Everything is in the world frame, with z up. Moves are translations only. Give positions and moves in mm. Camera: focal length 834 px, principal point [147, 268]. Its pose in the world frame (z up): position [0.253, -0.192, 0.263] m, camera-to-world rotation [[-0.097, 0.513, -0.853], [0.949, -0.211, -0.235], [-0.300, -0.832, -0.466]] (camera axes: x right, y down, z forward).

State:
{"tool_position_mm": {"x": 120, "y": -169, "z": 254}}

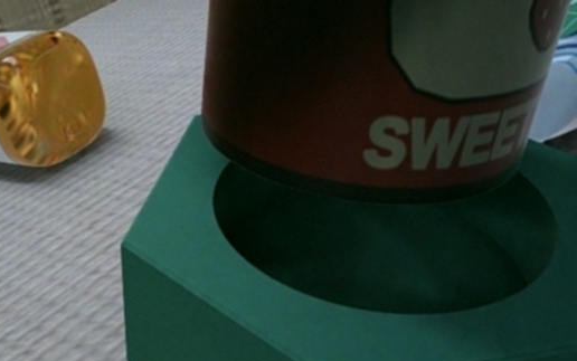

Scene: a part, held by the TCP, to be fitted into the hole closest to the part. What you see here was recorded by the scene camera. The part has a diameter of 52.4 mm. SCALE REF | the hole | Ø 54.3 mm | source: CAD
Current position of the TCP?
{"x": 120, "y": -169, "z": 254}
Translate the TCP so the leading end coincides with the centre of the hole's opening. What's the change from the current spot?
{"x": 10, "y": 1, "z": -9}
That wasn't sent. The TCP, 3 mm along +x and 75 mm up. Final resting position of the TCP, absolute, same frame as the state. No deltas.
{"x": 123, "y": -169, "z": 329}
